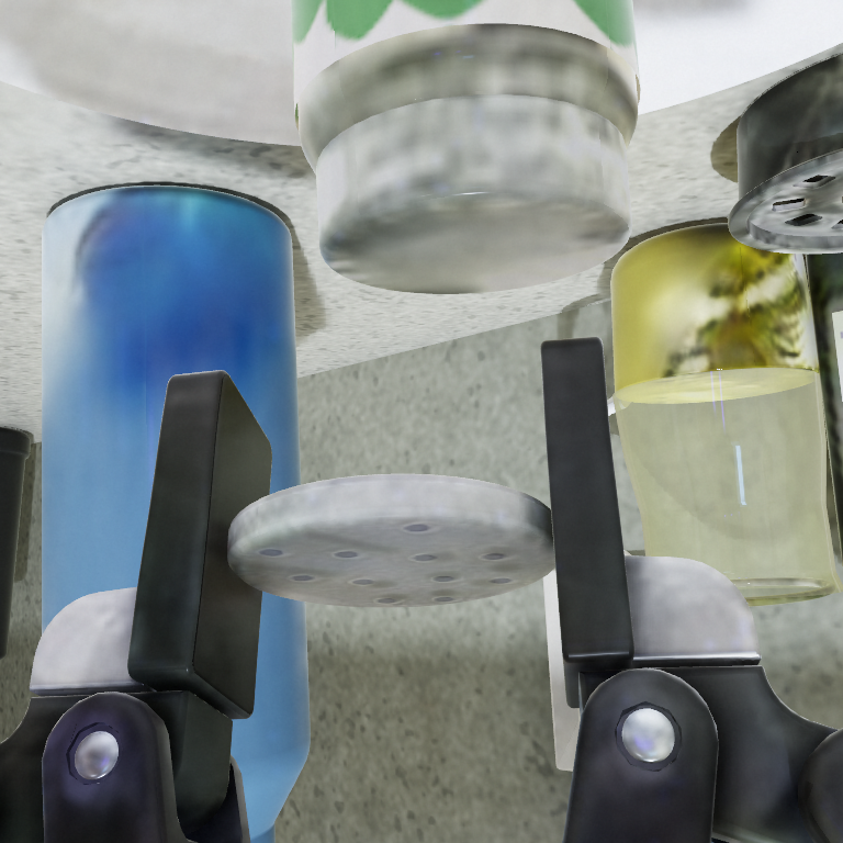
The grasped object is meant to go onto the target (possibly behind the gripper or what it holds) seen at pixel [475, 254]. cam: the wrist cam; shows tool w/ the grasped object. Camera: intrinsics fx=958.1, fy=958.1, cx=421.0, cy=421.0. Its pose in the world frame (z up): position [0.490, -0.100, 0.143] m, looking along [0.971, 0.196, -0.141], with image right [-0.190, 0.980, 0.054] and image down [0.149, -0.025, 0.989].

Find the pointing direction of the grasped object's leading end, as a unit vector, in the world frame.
[0.27, 0.08, -0.96]
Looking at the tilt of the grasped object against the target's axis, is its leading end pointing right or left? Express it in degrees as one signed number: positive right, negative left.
1
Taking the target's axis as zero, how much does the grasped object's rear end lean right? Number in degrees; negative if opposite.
-1
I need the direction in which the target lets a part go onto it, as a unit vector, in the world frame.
[0.00, 0.00, -1.00]
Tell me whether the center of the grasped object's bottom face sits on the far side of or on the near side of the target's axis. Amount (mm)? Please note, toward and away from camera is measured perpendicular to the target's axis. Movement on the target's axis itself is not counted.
Near side, 7.3 mm
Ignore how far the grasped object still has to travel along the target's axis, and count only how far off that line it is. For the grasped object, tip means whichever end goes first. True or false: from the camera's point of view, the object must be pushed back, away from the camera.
True
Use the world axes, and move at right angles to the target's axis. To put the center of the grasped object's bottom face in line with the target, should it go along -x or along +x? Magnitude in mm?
+x, 4.5 mm
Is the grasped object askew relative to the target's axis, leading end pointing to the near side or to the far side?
Far side
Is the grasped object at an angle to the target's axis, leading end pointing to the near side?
No
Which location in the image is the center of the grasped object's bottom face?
(394, 529)
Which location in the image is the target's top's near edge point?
(481, 196)
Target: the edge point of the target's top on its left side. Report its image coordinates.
(320, 263)
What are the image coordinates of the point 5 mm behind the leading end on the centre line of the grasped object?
(395, 570)
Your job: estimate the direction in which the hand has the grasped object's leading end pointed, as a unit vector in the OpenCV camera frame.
[-0.03, -0.91, 0.41]
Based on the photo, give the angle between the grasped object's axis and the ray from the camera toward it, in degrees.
72°
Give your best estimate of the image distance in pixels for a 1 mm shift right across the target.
7.6
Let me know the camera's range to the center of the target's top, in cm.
12.9 cm
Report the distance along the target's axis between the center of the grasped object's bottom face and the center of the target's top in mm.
35.8 mm
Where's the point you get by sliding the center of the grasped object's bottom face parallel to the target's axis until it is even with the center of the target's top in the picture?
(380, 241)
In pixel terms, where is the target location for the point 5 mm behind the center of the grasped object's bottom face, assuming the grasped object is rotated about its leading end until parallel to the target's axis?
(396, 572)
